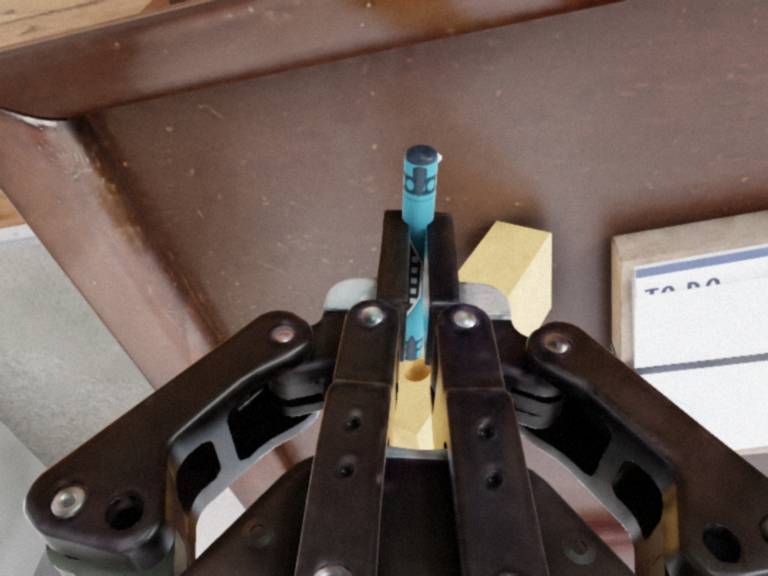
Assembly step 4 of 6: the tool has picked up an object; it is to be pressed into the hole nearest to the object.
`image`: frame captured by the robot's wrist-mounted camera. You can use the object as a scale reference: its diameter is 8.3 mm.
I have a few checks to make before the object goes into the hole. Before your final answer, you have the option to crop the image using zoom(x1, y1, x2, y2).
zoom(360, 290, 490, 420)
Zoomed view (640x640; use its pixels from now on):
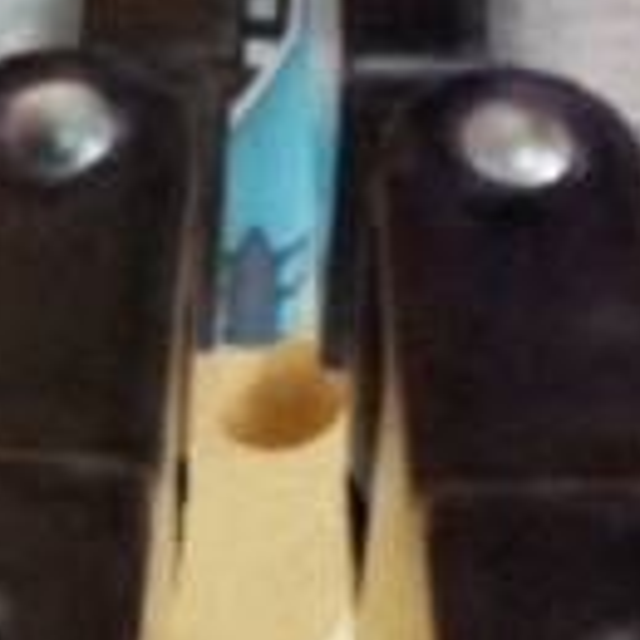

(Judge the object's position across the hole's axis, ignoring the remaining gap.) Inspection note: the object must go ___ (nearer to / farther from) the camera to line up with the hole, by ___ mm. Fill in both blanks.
Farther from, 3.5 mm

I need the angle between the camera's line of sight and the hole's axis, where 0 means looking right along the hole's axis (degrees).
40.5

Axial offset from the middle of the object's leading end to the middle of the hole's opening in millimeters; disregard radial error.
12.2 mm

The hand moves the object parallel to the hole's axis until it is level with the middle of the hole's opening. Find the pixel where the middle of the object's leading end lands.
[272, 434]

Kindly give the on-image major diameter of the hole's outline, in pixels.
143

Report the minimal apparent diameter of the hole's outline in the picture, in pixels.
110

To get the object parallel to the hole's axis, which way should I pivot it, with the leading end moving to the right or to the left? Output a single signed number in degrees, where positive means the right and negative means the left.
10.3

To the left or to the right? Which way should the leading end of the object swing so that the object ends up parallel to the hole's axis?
right

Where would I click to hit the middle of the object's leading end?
[246, 318]

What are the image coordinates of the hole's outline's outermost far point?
[266, 341]

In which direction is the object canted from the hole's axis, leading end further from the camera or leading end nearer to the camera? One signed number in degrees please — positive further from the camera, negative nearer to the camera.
3.1

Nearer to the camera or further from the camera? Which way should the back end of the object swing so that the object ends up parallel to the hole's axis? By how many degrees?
3.1 degrees further

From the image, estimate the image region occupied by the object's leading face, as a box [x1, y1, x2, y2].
[189, 275, 302, 363]

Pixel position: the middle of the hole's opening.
[278, 394]

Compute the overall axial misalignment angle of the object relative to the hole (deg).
10.8
